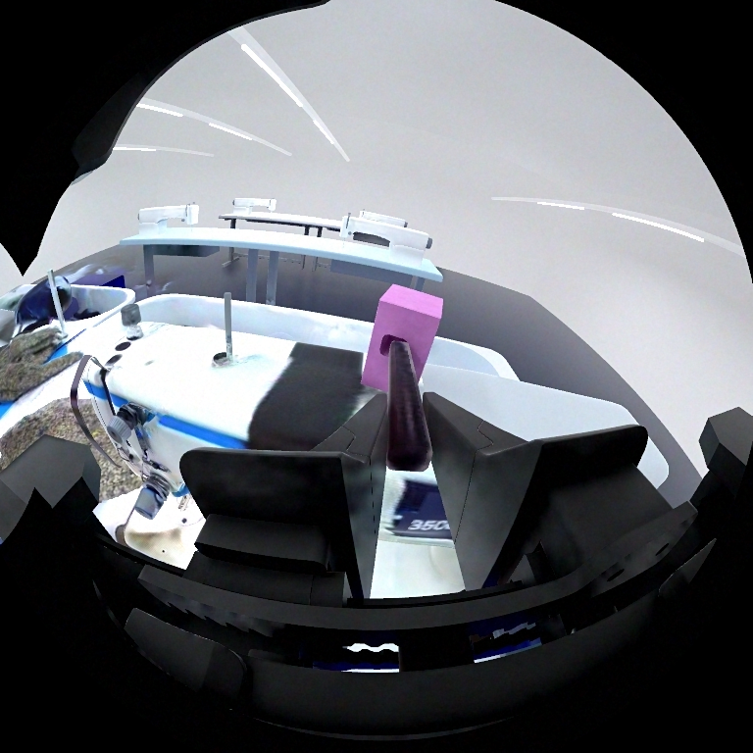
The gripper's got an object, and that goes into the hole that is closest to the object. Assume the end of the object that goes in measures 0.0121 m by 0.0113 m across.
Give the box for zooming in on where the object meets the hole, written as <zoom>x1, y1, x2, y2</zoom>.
<zoom>350, 310, 450, 410</zoom>
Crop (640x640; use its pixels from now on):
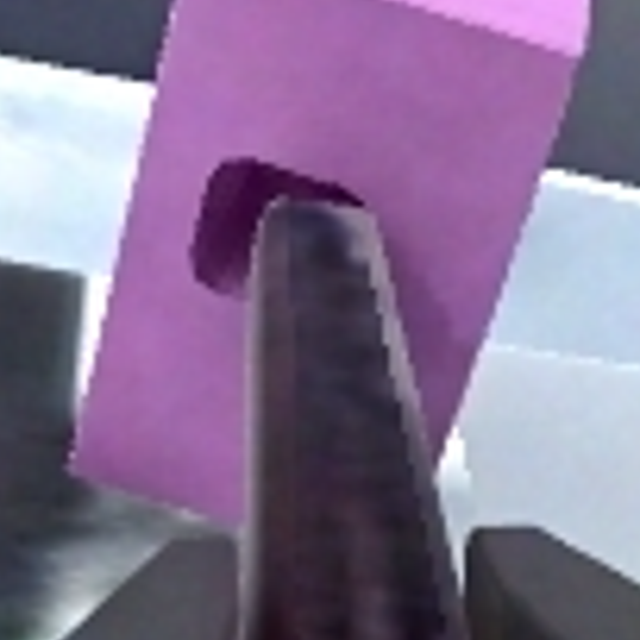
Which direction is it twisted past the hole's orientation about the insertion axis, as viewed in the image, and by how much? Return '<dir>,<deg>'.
counterclockwise,7
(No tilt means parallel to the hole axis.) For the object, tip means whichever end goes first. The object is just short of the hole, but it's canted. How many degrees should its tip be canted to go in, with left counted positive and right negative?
-11°
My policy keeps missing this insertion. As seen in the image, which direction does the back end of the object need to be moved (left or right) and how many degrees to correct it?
Left, 11 degrees
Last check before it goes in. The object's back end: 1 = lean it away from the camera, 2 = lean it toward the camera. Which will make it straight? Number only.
1
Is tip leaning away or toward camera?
away
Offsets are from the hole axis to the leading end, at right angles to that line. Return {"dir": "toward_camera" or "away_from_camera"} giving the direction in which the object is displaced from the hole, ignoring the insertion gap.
{"dir": "toward_camera"}
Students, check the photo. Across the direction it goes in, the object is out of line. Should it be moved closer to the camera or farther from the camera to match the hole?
Farther
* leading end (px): (312, 248)
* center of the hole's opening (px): (277, 241)
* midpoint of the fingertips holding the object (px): (333, 615)
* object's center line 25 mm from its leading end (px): (325, 383)
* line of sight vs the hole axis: 27°
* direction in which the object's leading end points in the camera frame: [0.03, -0.51, 0.86]
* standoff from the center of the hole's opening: 2.9 mm
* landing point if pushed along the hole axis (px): (317, 235)
